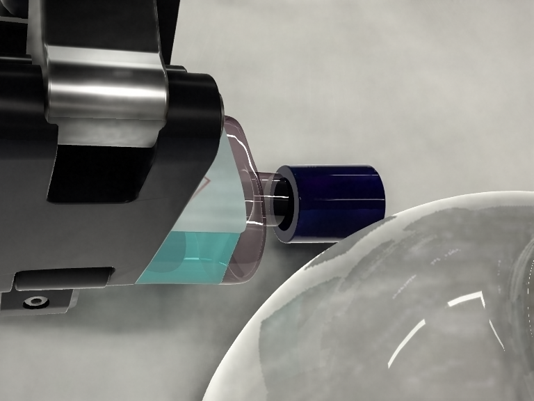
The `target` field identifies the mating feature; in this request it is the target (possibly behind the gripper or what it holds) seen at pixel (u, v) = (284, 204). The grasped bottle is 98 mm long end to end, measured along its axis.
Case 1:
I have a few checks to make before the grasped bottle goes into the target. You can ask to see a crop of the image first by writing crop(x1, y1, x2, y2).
crop(170, 120, 330, 280)
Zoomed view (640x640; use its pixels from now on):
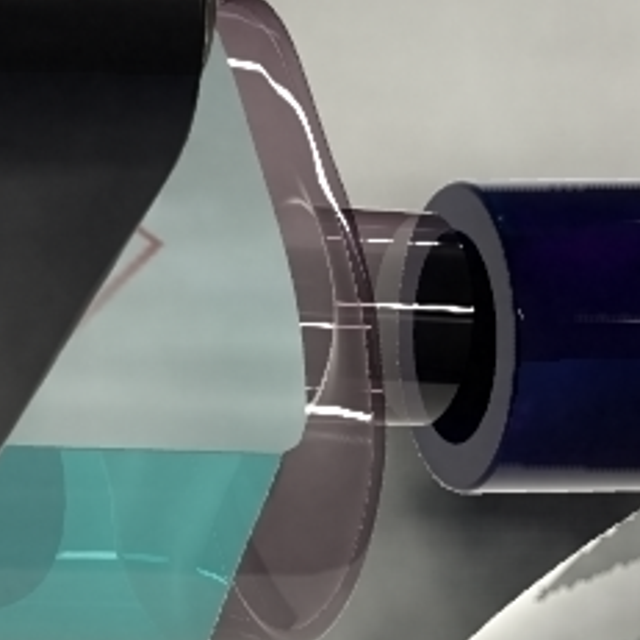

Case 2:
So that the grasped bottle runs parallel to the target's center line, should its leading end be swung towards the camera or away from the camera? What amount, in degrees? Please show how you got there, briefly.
If it were straight, the grasped bottle would be seen about 66° from end-on
It's seen about 62° from end-on
Its rear end leans 66 - 62 = 4° towards the camera, so its leading end points away from the camera
Answer: 4 degrees towards

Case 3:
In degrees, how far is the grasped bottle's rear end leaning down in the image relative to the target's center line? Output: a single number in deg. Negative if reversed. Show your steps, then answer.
Leading end at (421,318)
20 mm back along its center line: (159,307)
If it were straight, that would be at (150,323)
The difference has a component of 15.9 px up in the image
At about 14.84 px/mm, that's 15.9 / 14.84 = 1.1 mm
Its rear end leans asin(1.1 / 20) = 3° that way, so its leading end points down in the image
Answer: -3

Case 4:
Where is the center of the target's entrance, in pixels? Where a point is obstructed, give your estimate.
(455,336)

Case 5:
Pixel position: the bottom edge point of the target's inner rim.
(457,444)

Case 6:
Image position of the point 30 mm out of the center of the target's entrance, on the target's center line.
(49,345)

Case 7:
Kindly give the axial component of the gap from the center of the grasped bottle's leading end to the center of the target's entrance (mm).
3.2

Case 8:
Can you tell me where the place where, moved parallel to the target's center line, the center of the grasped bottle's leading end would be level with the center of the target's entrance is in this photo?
(462,317)
